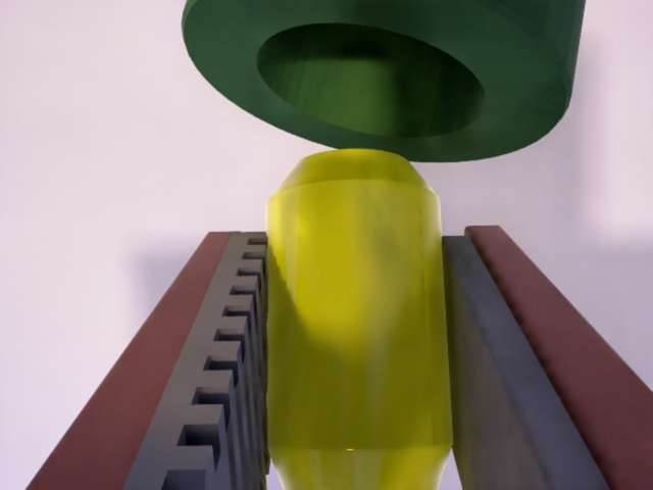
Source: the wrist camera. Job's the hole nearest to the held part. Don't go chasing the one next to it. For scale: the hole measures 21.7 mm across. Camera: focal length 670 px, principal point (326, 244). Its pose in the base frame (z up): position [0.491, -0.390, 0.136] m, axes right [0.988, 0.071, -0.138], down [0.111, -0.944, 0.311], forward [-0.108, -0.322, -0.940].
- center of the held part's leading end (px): (350, 168)
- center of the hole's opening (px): (368, 88)
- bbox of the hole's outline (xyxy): [257, 22, 485, 137]
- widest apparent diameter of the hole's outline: 233 px
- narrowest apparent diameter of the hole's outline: 105 px
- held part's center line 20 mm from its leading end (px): (357, 351)
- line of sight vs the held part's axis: 71°
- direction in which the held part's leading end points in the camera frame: [-0.03, -0.97, 0.23]
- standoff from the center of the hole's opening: 4.0 mm
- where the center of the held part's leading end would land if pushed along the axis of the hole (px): (358, 135)
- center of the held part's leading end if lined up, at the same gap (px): (360, 127)

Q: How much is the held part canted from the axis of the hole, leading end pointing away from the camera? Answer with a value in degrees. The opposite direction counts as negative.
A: 1

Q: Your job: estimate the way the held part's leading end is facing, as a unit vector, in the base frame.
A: [-0.16, 0.84, -0.51]

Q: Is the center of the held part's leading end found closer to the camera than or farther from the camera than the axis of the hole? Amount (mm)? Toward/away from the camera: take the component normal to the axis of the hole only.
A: 11.8 mm farther

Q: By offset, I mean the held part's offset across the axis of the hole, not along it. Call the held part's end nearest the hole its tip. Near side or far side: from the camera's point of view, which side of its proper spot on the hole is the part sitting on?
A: Far side

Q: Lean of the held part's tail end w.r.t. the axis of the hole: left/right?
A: right

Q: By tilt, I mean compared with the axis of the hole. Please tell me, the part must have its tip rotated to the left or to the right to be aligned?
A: To the right.

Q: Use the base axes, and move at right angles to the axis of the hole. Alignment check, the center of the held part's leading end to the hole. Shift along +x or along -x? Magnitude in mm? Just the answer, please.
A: 1.4 mm +x

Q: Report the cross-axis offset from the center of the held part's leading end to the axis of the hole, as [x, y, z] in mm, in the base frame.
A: [1.4, 6.1, 10.0]
